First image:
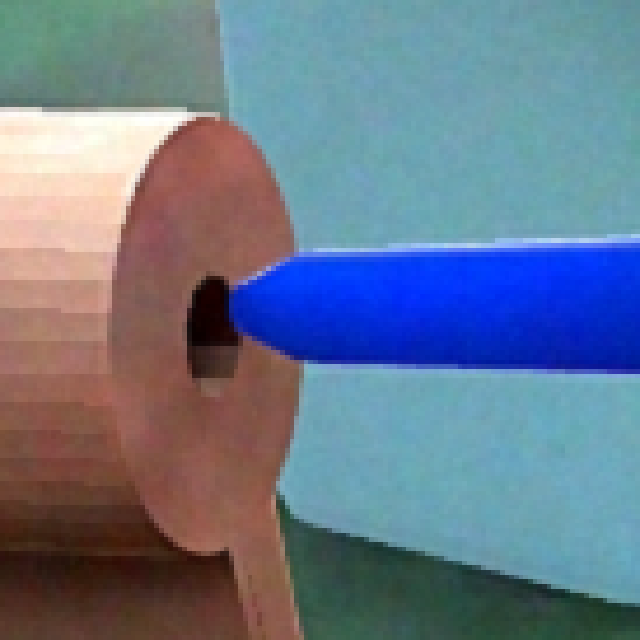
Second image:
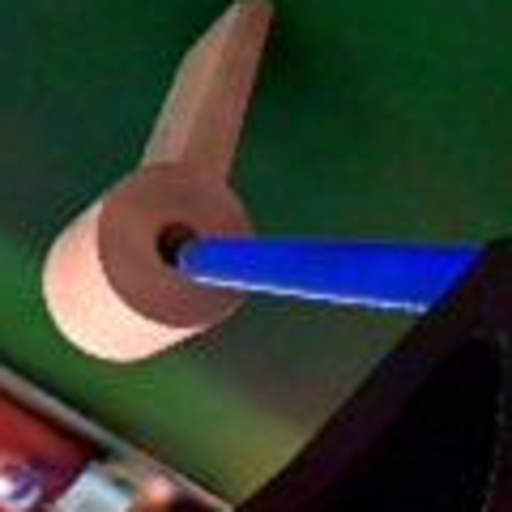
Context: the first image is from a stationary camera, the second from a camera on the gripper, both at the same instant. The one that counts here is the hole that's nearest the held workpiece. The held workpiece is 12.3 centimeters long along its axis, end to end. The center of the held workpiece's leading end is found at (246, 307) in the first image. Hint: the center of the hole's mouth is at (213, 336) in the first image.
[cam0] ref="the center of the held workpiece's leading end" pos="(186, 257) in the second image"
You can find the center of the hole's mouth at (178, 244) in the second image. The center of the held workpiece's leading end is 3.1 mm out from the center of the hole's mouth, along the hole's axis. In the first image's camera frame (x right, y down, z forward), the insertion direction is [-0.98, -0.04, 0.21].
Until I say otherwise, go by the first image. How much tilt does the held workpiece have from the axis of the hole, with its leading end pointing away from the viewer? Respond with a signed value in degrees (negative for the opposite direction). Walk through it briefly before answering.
If it were straight, the held workpiece would be seen about 65° from end-on
It's seen about 47° from end-on
Its back end leans 65 - 47 = 18° toward the viewer, so its leading end points away from the viewer
Answer: 18
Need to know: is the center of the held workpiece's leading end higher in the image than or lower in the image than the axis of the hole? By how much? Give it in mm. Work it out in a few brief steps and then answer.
Leading end at (246, 307), hole at (213, 336)
Gap along the axis ≈ 3.1 mm
Pushed straight in, it lands at (198, 306)
Its miss has a component of 29.1 px toward the top of the picture
Scale that way ≈ 16.68 px/mm
Offset = 29.1 / 16.68 = 1.7 mm
Answer: higher, 1.7 mm
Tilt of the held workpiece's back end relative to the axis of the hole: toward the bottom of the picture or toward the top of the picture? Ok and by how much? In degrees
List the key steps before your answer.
Leading end at (246, 307)
20 mm back along its center line: (514, 306)
If it were straight, that would be at (567, 315)
The difference has a component of 7.0 px toward the top of the picture
At about 17.56 px/mm, that's 7.0 / 17.56 = 0.4 mm
Its back end leans asin(0.4 / 20) = 1° that way, so its leading end points toward the bottom of the picture
Answer: up, 1°
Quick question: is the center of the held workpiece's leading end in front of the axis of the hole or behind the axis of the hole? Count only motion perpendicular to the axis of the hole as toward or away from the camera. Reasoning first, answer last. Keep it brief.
The first image: leading end at (246, 307), hole at (213, 336)
The second image: leading end at (186, 257), hole at (178, 244)
Let g be the gap along the axis, d the offset away from the first image's camera, and s the offset downward in the first image
s ≈ -1.7 mm
In the first image it looks 1.9 mm out along the axis: 0.9 g + 0.43 d = 1.9
In the second image it looks 2.3 mm across the axis (down is positive): -0.99 d - 0.11 s = 2.3
Solving: g = 3.1 mm, d = -2.1 mm
Answer: in front
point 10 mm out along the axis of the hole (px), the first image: (368, 340)
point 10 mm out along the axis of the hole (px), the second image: (201, 229)
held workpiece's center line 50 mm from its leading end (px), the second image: (399, 274)
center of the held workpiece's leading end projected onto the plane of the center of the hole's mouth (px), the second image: (179, 262)
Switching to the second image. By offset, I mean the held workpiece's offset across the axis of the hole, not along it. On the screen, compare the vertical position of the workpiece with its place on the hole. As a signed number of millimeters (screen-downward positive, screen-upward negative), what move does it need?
-2.7 mm
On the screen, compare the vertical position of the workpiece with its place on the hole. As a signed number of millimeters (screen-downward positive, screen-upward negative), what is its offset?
+2.7 mm
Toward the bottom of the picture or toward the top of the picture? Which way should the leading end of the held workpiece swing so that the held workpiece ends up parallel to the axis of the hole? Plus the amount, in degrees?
down, 14°
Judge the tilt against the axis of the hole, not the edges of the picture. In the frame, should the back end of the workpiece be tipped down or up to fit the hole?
up
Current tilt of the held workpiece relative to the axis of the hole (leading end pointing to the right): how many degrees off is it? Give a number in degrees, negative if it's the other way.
-12
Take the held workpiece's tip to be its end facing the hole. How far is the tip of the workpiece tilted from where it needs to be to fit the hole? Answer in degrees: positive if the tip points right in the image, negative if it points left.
-12°
